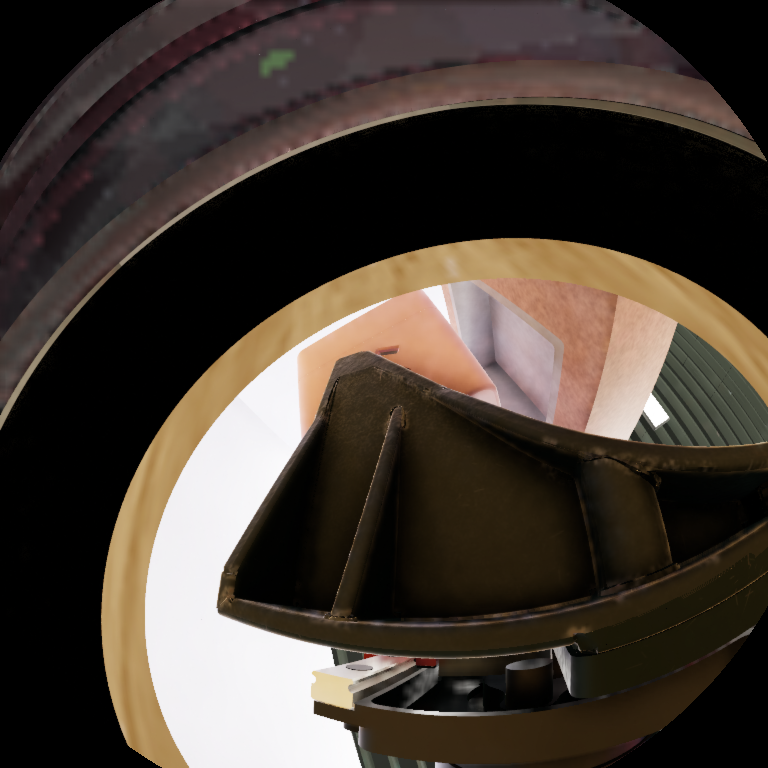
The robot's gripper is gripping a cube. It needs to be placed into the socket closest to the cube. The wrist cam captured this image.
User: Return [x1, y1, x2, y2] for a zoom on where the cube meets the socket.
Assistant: [330, 170, 680, 520]
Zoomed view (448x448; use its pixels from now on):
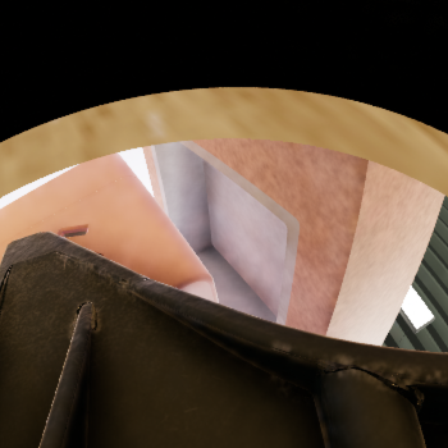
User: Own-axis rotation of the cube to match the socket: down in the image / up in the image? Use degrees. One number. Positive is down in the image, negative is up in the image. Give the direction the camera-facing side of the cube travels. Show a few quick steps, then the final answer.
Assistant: Across its leading end, its midline runs from [144, 210] to [227, 338]
Matched to the socket, that would run from [145, 212] to [227, 336]
So it's rolled about 2° down in the image
Answer: -2
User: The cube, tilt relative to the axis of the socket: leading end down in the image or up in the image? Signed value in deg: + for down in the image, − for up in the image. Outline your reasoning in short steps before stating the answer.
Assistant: Leading end at [180, 264]
10 mm back along its center line: [151, 279]
If it were straight, that would be at [151, 278]
The difference has a component of 1.2 px down in the image
At about 3.38 px/mm, that's 1.2 / 3.38 = 0.4 mm
Its tail end leans asin(0.4 / 10) = 2° that way, so its leading end points up in the image
Answer: -2
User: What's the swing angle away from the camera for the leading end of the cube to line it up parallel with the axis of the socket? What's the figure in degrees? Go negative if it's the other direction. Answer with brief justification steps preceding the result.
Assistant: Leading end at [180, 264]
10 mm back along its center line: [151, 279]
If it were straight, that would be at [151, 278]
The difference has a component of 0.9 px away from the camera
At about 0.62 px/mm, that's 0.9 / 0.62 = 1.5 mm
Its tail end leans asin(1.5 / 10) = 9° that way, so its leading end points toward the camera
Answer: 9
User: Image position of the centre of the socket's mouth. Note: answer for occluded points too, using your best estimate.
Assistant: [213, 250]
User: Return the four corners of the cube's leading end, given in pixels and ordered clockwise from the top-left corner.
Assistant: [116, 147], [213, 272], [235, 379], [164, 260]
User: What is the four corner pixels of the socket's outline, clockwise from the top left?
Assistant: [148, 120], [287, 225], [265, 378], [177, 261]
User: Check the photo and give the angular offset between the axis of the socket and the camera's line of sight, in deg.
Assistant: 69°
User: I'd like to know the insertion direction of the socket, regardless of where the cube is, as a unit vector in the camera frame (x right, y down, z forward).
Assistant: [0.91, -0.42, 0.00]
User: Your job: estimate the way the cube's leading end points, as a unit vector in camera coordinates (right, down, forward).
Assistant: [0.87, -0.46, -0.14]
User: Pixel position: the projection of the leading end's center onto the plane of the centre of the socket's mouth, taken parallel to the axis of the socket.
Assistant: [212, 248]
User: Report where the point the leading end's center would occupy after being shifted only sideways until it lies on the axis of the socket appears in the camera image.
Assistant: [182, 265]
